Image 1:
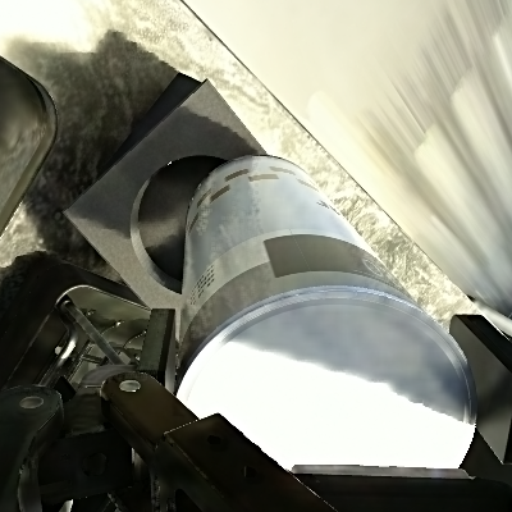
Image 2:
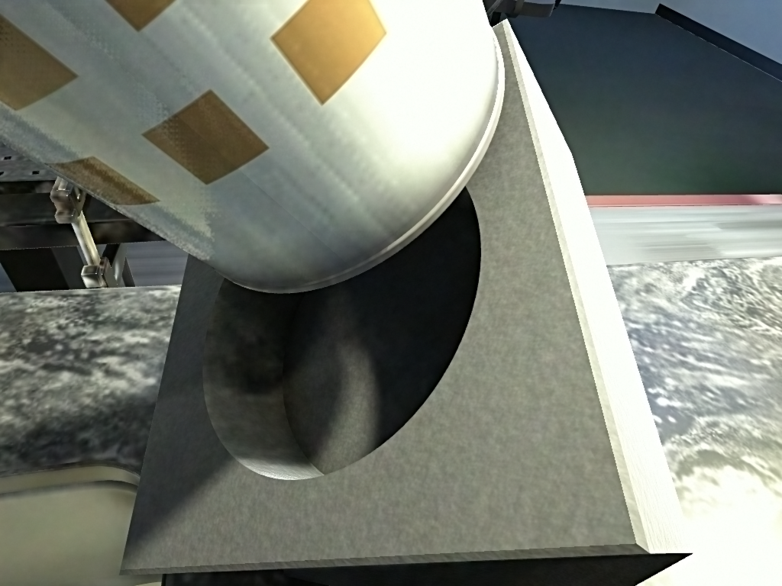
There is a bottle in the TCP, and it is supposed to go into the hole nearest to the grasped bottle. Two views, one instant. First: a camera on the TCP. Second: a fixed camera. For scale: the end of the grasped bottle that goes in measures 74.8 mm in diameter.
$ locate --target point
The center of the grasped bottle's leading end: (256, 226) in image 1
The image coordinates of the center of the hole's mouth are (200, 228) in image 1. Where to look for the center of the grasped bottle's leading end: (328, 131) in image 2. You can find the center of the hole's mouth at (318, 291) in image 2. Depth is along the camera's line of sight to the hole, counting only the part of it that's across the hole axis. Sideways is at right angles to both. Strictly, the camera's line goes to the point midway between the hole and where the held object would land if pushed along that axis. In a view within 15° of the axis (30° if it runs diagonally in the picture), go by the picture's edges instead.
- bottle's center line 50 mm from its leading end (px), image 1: (266, 258)
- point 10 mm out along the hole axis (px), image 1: (199, 231)
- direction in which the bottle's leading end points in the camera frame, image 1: [0.01, -0.41, 0.91]
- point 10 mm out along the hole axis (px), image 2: (286, 273)
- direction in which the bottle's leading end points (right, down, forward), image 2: [0.43, 0.39, 0.81]
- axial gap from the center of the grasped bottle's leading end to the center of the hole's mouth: 17 mm
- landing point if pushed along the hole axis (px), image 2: (375, 177)
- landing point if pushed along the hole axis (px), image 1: (254, 221)
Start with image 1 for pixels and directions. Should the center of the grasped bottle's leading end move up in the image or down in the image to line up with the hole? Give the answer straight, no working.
down
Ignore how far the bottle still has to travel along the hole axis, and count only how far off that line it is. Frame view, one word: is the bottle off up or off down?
up
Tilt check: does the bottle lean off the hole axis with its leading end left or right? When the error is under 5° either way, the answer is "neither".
neither
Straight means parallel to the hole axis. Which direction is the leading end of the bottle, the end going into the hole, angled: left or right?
left
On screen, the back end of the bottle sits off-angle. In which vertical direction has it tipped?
Down
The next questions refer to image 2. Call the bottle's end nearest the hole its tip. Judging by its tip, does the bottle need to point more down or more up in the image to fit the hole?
up
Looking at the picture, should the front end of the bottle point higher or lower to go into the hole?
higher
